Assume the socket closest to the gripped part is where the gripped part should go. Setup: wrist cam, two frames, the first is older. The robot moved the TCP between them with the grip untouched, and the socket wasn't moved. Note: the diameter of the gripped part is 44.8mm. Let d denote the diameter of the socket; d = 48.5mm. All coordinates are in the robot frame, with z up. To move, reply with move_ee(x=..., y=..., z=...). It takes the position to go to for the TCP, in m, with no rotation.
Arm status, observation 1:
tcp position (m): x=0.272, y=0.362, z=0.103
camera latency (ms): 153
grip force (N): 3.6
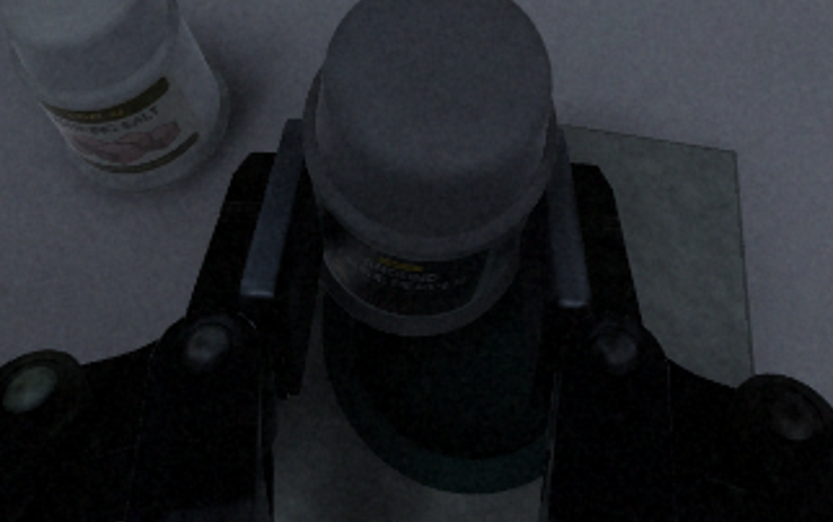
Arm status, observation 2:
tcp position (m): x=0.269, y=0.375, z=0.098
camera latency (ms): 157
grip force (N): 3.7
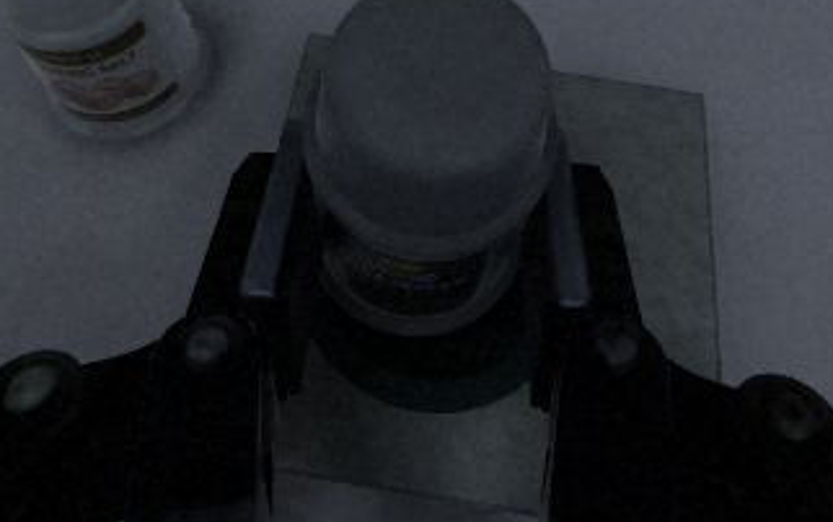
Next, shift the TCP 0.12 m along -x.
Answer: move_ee(x=0.149, y=0.375, z=0.098)
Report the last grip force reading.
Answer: 3.7 N
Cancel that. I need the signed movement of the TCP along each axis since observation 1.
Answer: x=-0.003, y=0.013, z=-0.005
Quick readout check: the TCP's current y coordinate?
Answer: 0.375
